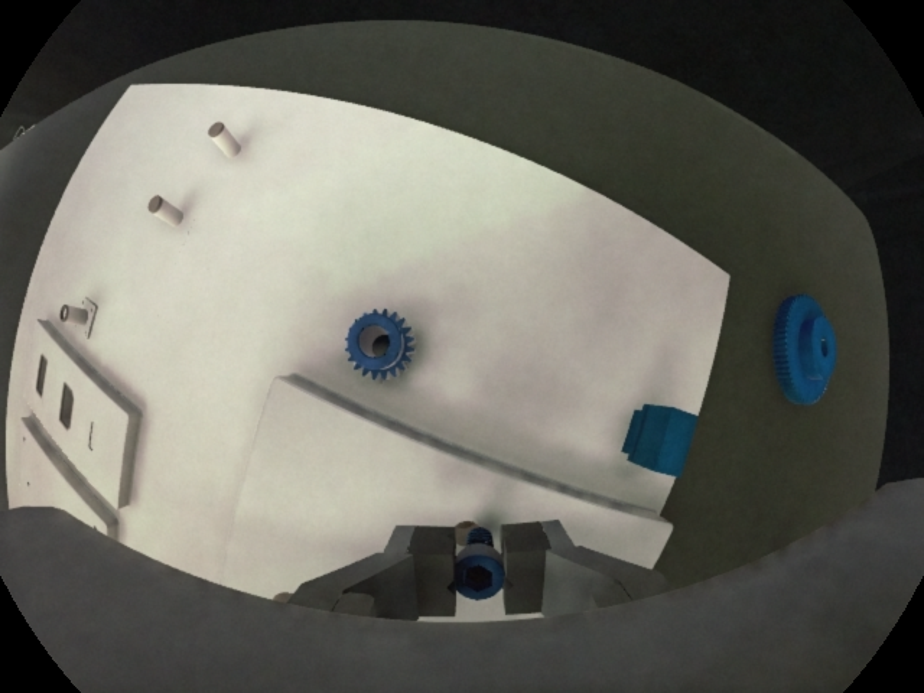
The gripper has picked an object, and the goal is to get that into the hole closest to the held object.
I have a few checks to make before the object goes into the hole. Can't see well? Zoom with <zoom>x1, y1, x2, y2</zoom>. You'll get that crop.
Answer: <zoom>410, 490, 560, 640</zoom>
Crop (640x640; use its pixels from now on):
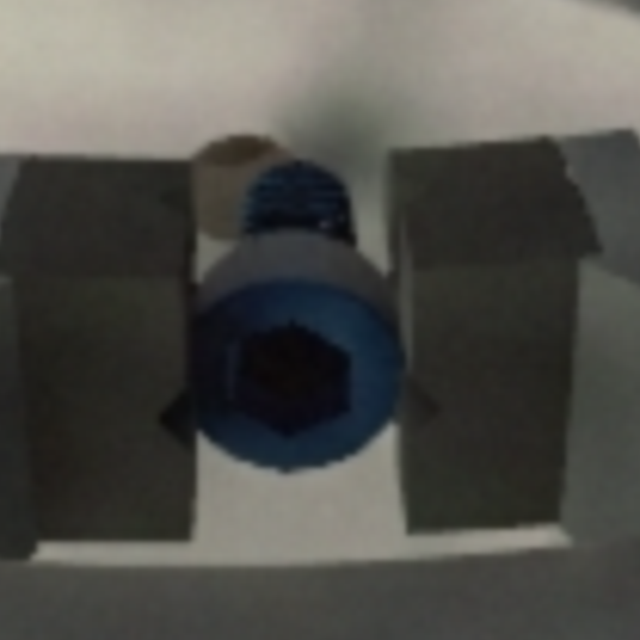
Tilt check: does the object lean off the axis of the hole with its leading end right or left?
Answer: Right
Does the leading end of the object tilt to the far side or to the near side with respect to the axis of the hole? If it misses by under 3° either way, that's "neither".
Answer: Far side
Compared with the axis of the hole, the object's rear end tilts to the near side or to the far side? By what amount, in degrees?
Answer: Near side, 7°
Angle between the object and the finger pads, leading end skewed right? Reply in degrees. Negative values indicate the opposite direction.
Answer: 2
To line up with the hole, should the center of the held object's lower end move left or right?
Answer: Left
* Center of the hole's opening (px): (242,190)
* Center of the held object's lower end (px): (297,208)
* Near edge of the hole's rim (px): (229,137)
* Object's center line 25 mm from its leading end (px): (293,355)
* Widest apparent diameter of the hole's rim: 124 px
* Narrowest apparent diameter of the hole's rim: 105 px
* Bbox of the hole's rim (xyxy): [180, 135, 303, 241]
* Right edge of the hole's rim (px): (303,176)
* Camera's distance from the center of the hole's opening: 11.6 cm
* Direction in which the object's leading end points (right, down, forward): [0.06, 0.18, 0.98]
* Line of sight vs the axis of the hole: 26°
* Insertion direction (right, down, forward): [-0.07, 0.08, 0.99]
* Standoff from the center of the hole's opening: 0.0034 m
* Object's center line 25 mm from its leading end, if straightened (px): (348,389)
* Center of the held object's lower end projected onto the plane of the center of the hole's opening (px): (292,189)
